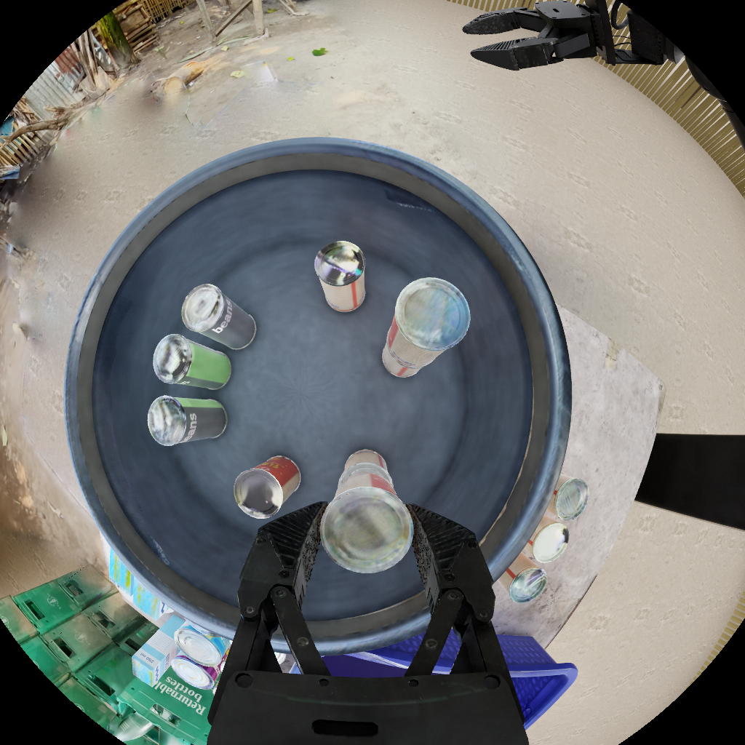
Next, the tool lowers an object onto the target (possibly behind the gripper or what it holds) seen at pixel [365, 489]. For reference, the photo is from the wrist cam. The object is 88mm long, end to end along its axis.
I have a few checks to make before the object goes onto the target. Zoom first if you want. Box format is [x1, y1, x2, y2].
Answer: [270, 400, 450, 580]
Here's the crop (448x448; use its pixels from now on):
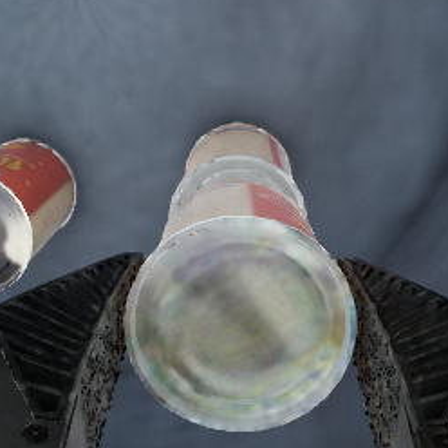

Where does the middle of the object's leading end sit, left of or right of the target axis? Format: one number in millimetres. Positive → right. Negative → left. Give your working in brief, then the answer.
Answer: Leading end at [238, 253], target at [237, 221]
Gap along the axis ≈ 31.7 mm
Pushed straight on, it lands at [238, 227]
Its miss has a component of 0.9 px right
Scale that way ≈ 2.71 px/mm
Offset = 0.9 / 2.71 = 0.3 mm
Final answer: 0.3

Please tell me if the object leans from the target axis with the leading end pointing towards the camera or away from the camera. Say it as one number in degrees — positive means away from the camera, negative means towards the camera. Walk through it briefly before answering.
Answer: Leading end at [238, 253]
50 mm back along its center line: [239, 288]
If it were straight, that would be at [237, 307]
The difference has a component of 18.7 px towards the camera
At about 3.41 px/mm, that's 18.7 / 3.41 = 5.5 mm
Its tail end leans asin(5.5 / 50) = 6° that way, so its leading end points away from the camera
Final answer: 6

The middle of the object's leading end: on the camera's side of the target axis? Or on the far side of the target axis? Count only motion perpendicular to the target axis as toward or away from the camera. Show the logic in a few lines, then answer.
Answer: Leading end at [238, 253], target at [237, 221]
Gap along the axis ≈ 31.7 mm
Pushed straight on, it lands at [238, 227]
Its miss has a component of 6.2 px away from the camera
Scale that way ≈ 2.56 px/mm
Offset = 6.2 / 2.56 = 2.4 mm
Final answer: far side
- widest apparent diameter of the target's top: 138 px
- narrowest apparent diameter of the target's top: 129 px
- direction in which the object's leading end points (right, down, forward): [-0.03, 0.22, 0.97]
